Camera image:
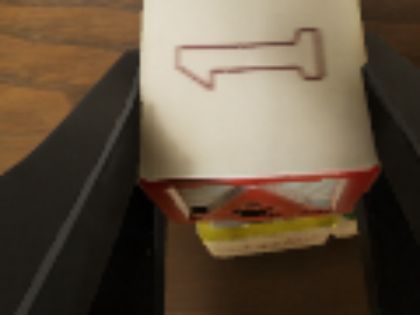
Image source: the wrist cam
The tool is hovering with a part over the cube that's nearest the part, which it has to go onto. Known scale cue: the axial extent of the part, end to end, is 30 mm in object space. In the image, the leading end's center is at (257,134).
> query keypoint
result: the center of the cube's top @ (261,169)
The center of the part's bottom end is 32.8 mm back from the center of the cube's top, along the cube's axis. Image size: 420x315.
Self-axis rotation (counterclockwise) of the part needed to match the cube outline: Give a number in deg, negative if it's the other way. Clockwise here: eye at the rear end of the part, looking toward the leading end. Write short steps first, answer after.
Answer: Across its leading end, its midline runs from (171,138) to (344,128)
Matched to the cube, that would run from (171,144) to (343,122)
So it's rolled about 4° clockwise
=> 4
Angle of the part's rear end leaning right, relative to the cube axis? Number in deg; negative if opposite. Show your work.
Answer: Leading end at (257,134)
30 mm back along its center line: (253,64)
If it were straight, that would be at (253,68)
The difference has a component of 0.4 px right
At about 7.88 px/mm, that's 0.4 / 7.88 = 0.1 mm
Its rear end leans asin(0.1 / 30) = 0° that way
=> 0
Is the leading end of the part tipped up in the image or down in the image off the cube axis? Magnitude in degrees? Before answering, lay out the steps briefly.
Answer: Leading end at (257,134)
30 mm back along its center line: (253,64)
If it were straight, that would be at (253,68)
The difference has a component of 3.7 px up in the image
At about 7.21 px/mm, that's 3.7 / 7.21 = 0.5 mm
Its rear end leans asin(0.5 / 30) = 1° that way, so its leading end points down in the image
=> Down, 1°
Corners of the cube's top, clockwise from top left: (185,112), (319,95), (342,226), (197,245)
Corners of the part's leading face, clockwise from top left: (171,59), (335,50), (353,214), (170,223)
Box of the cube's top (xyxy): [185, 95, 342, 245]
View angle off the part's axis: 17°
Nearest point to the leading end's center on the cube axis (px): (258,125)
